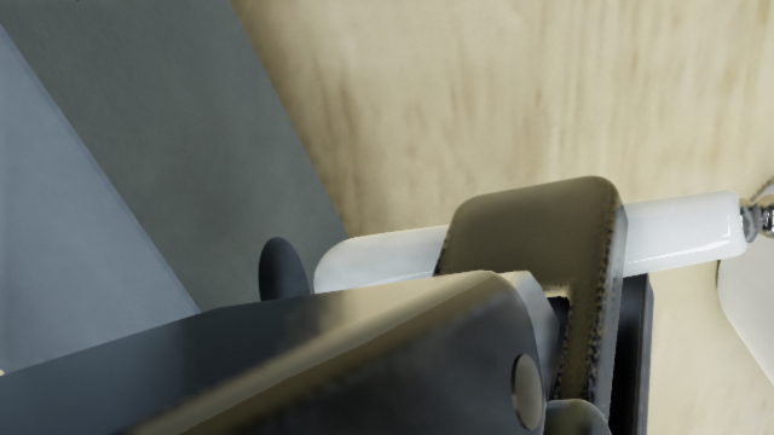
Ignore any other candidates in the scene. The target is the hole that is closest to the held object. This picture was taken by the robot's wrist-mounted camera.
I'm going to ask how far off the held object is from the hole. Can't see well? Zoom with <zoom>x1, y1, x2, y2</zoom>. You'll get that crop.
<zoom>140, 90, 470, 420</zoom>
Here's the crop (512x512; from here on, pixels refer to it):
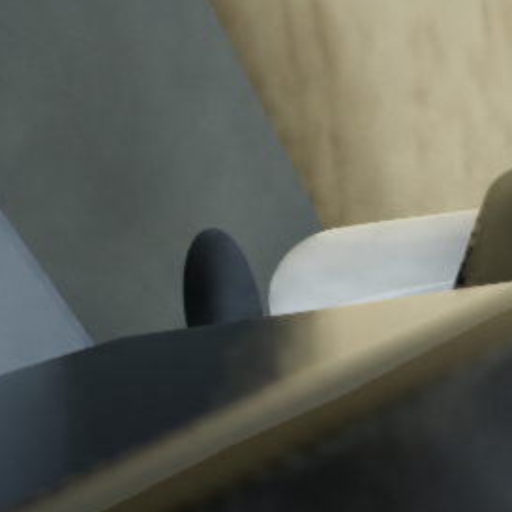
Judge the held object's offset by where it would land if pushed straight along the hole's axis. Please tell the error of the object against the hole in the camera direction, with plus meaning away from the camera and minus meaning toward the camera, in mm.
-6 mm
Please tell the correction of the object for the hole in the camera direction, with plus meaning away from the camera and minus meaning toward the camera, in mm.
+6 mm
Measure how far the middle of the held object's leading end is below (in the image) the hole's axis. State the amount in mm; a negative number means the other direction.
0
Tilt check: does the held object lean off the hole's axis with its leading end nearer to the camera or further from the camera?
further
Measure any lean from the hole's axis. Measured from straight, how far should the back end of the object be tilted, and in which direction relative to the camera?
8°, away from the camera
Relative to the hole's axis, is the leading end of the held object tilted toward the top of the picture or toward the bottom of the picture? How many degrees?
0°
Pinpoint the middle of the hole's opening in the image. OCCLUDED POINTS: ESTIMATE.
(226, 313)
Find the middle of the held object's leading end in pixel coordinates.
(278, 307)
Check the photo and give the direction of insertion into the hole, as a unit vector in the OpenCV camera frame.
[-0.93, 0.17, 0.32]
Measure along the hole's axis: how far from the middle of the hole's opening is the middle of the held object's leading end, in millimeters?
9 mm
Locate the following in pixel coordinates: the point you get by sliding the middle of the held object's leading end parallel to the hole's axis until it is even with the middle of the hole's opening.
(198, 320)
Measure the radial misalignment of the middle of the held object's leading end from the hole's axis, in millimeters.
6 mm
